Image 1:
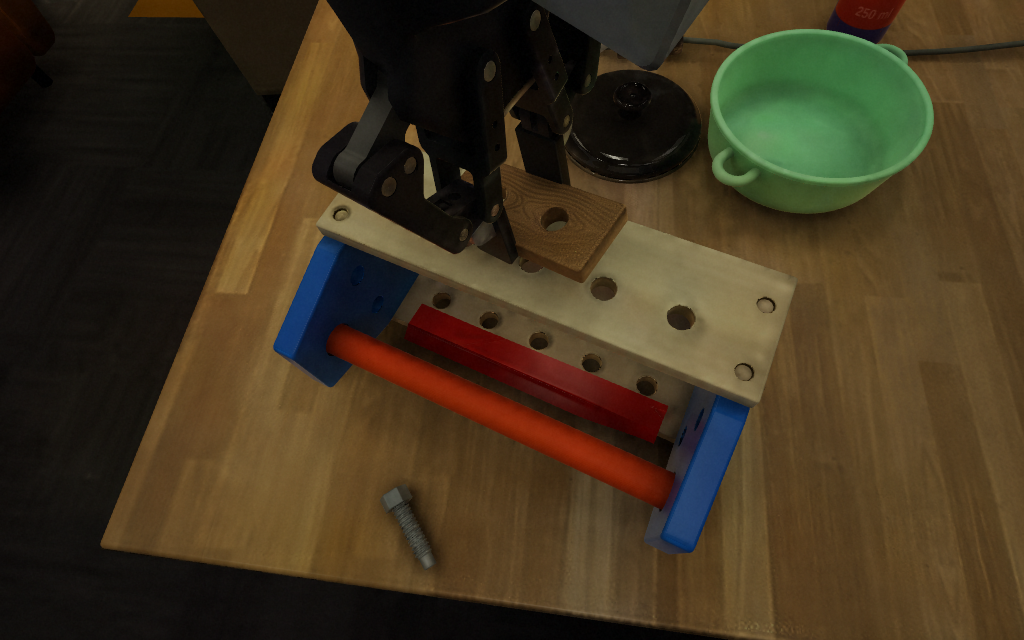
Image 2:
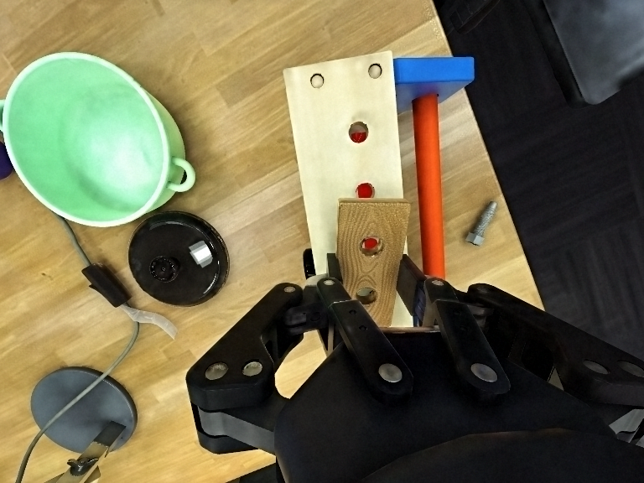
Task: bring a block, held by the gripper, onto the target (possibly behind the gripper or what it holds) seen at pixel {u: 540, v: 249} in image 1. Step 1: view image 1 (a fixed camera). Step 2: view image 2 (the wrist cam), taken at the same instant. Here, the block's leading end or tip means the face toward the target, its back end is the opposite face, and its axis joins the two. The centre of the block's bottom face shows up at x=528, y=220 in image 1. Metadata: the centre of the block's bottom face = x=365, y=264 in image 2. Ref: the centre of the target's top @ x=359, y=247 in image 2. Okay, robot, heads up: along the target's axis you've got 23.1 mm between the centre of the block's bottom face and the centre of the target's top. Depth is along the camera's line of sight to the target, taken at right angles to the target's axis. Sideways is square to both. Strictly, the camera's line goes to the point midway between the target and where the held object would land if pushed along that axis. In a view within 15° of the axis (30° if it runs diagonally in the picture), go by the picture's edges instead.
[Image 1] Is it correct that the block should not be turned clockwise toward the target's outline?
Yes
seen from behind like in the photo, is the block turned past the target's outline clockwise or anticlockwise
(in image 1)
clockwise
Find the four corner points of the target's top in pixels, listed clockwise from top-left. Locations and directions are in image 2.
x=281, y=68, x=393, y=48, x=418, y=384, x=334, y=394
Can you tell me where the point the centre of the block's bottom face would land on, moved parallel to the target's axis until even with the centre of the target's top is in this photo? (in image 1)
x=531, y=246
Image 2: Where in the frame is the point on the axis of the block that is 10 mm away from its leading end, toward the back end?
x=368, y=272
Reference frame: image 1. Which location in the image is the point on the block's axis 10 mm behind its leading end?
x=523, y=207
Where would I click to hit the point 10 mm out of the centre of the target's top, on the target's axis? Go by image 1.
x=539, y=238
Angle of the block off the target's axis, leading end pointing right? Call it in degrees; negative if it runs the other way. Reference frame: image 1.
+11
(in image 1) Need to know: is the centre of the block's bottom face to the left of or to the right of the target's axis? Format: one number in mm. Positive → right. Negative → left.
-4.9
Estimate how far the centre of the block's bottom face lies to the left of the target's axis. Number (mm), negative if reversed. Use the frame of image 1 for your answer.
+4.9
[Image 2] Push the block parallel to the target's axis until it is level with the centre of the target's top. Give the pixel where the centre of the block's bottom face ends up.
x=360, y=254
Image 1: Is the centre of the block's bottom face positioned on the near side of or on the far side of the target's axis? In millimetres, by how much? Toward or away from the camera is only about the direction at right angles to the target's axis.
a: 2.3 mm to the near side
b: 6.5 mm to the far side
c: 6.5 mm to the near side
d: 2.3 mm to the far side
d
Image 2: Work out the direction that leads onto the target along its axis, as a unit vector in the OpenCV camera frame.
[0.02, -0.22, 0.98]
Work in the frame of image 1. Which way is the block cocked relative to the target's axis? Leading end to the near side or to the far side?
Near side
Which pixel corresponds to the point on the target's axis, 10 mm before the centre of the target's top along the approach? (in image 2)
x=361, y=251
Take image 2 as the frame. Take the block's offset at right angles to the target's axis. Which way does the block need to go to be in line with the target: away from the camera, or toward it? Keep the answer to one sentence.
It needs to go toward the camera.
